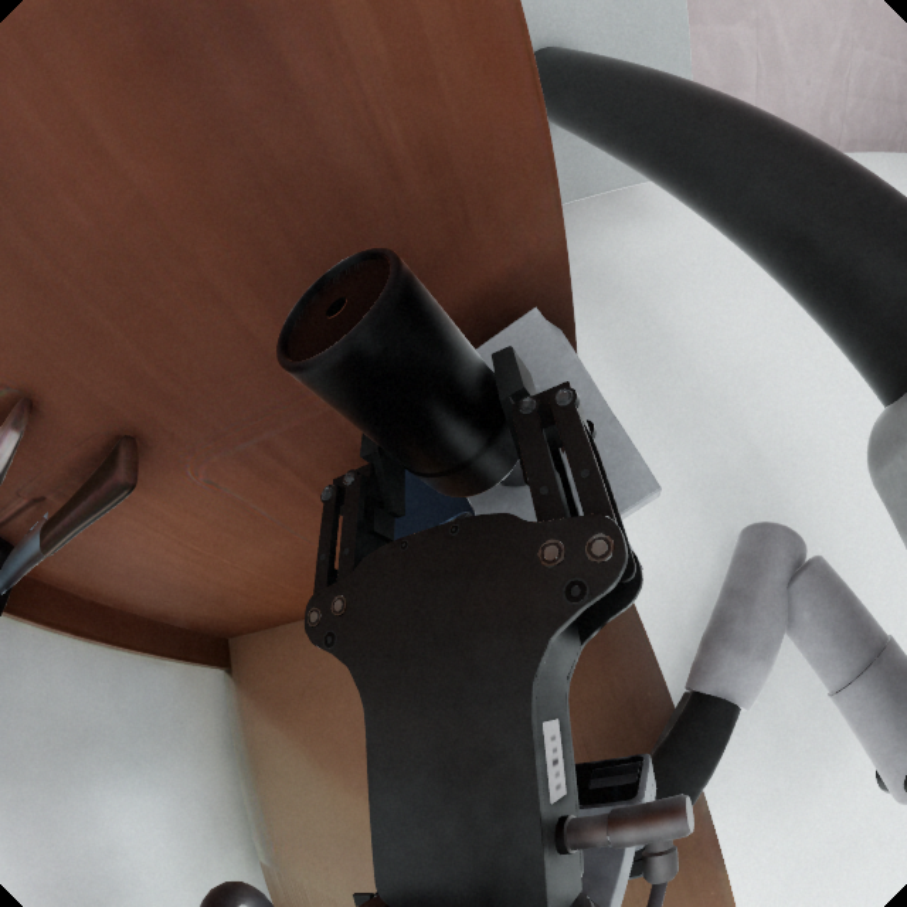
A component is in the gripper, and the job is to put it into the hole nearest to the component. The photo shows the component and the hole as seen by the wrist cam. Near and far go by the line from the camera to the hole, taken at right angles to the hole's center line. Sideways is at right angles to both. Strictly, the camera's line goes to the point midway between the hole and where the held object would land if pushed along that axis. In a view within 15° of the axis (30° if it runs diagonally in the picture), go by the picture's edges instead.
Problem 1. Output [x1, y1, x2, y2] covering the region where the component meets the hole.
[280, 260, 640, 620]
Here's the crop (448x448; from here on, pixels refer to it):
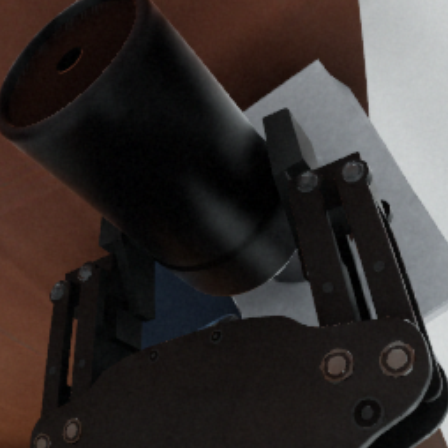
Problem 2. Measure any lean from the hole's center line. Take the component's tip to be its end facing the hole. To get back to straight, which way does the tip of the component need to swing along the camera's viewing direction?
Away from the camera
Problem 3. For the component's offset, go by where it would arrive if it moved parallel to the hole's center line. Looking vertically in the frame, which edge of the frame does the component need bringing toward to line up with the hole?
The top edge
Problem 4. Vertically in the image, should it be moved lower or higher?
Higher
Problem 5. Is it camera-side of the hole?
No.
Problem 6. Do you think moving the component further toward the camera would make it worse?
No
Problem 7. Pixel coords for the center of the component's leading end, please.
(236, 227)
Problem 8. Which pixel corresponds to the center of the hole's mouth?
(292, 216)
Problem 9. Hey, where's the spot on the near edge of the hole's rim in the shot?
(348, 249)
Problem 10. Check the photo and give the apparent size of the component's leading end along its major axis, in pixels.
149
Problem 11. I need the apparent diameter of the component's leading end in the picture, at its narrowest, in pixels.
115
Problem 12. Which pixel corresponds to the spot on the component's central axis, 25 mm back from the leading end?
(192, 182)
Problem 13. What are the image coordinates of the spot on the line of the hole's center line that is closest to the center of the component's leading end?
(263, 196)
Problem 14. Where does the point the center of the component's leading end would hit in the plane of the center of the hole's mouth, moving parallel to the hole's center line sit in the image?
(269, 243)
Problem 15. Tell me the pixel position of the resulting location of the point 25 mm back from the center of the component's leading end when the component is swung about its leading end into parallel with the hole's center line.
(197, 207)
